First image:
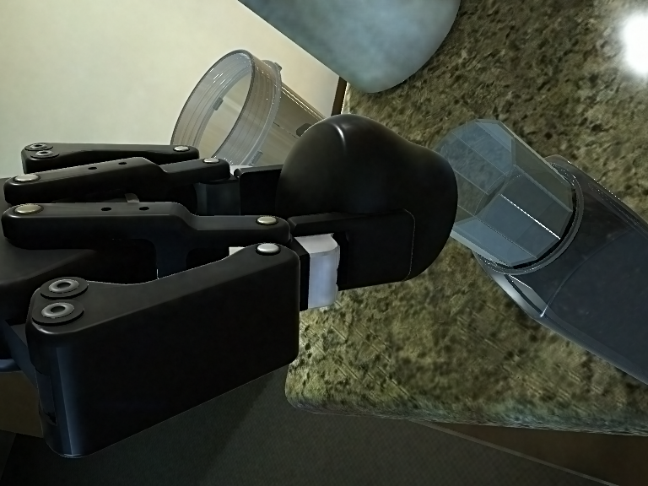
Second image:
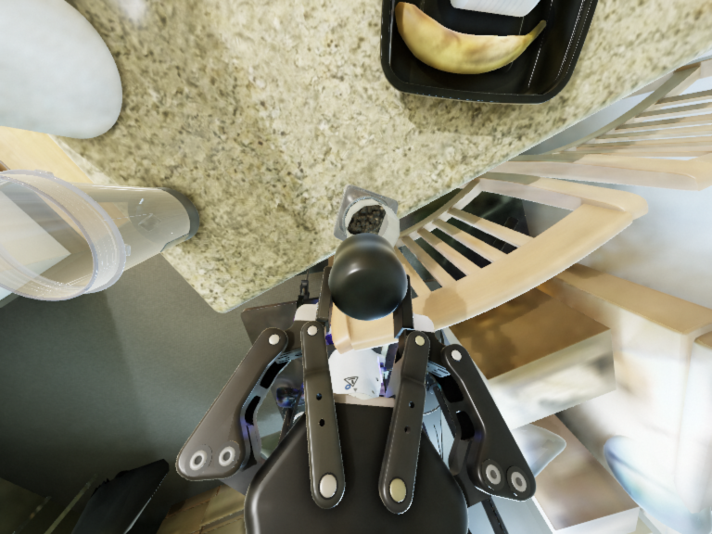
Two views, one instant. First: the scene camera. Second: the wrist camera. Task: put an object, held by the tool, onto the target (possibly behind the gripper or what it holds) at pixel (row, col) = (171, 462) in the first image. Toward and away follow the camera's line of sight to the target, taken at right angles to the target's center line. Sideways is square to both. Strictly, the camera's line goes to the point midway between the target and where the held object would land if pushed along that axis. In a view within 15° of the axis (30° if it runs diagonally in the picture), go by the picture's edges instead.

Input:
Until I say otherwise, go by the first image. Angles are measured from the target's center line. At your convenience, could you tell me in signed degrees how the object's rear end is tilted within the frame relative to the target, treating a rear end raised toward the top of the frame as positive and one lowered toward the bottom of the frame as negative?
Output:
-9.6°
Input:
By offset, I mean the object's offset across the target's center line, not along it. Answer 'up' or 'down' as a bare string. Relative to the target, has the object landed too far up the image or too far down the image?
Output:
down
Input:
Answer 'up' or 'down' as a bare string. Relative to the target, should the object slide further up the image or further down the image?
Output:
up
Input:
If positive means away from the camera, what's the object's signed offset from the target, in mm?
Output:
+3 mm
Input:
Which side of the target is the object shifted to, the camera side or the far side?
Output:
The far side, 3 mm.
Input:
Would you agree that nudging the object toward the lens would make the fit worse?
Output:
No
